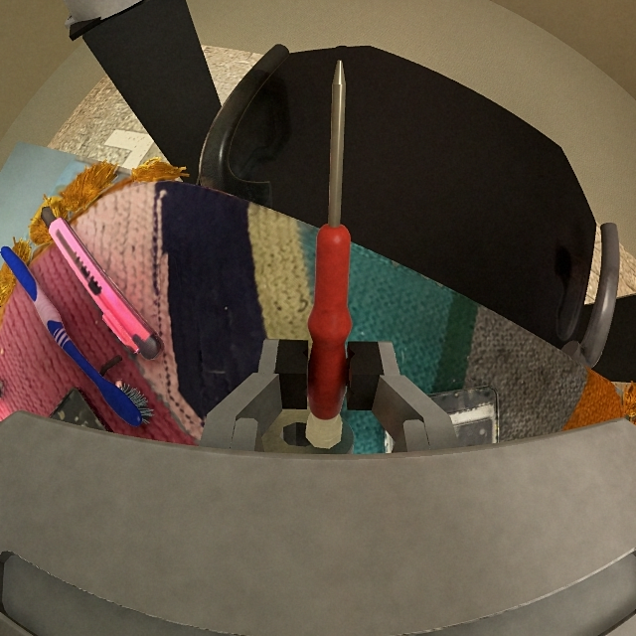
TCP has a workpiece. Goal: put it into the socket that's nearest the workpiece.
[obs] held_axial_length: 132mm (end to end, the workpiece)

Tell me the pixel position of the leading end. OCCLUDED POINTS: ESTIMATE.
(323, 434)
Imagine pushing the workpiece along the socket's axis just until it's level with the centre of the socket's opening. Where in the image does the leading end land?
(323, 442)
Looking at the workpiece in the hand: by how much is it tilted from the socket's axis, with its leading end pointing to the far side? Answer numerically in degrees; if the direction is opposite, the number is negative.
19
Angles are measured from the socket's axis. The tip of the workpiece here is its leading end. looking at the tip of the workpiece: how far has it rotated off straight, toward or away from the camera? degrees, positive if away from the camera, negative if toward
+19°
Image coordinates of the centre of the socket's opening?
(300, 433)
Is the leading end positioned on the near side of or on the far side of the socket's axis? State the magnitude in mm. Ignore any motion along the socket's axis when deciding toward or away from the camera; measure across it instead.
Near side, 6 mm
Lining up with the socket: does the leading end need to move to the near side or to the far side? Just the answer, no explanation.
Far side
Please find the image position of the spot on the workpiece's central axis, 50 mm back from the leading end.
(328, 348)
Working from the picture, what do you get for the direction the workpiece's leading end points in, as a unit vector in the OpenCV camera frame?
[-0.02, 0.81, 0.59]
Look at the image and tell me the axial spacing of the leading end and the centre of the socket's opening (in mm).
5 mm
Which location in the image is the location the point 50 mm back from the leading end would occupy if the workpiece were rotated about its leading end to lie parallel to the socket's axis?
(328, 324)
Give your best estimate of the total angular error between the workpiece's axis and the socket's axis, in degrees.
19°
